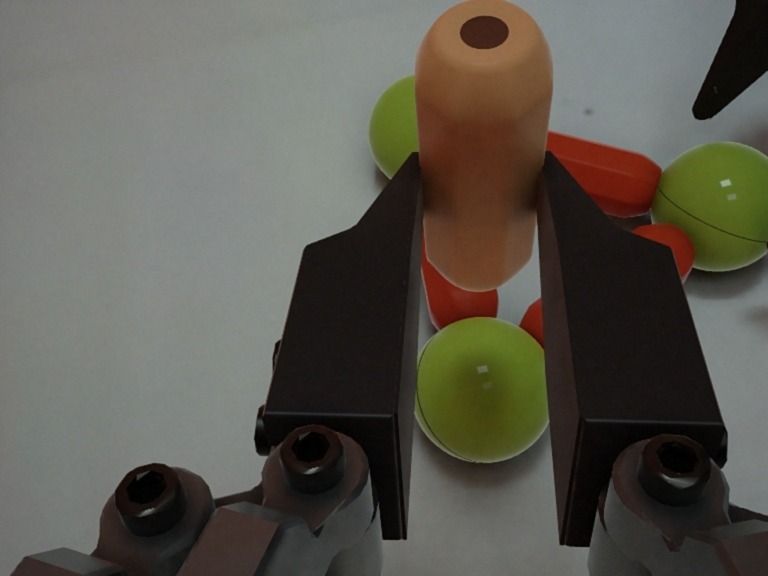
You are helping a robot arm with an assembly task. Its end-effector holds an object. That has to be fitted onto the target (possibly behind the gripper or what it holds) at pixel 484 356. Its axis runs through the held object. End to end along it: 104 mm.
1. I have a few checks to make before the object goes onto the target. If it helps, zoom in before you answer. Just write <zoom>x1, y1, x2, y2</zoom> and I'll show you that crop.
<zoom>310, 170, 620, 480</zoom>
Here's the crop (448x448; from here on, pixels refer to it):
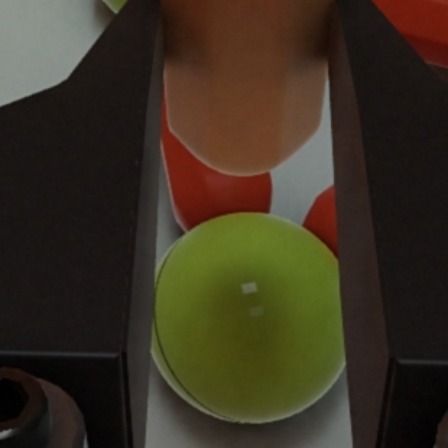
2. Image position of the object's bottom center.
[239, 237]
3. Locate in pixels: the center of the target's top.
[252, 268]
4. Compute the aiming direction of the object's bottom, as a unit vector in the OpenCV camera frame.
[0.08, 0.53, 0.84]
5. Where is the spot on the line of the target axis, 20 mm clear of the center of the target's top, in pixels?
[257, 202]
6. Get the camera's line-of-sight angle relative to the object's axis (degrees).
29
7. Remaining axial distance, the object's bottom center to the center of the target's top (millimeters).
16 mm
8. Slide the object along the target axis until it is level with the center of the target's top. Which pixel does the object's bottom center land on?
[237, 289]
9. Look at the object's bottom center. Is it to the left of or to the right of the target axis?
Left
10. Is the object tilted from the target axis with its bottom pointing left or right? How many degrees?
1° right
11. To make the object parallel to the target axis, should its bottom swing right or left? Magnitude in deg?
1° left
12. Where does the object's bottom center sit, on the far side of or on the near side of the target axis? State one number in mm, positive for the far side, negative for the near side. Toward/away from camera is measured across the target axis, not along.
-4
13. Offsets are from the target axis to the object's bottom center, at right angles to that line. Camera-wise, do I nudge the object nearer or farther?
farther
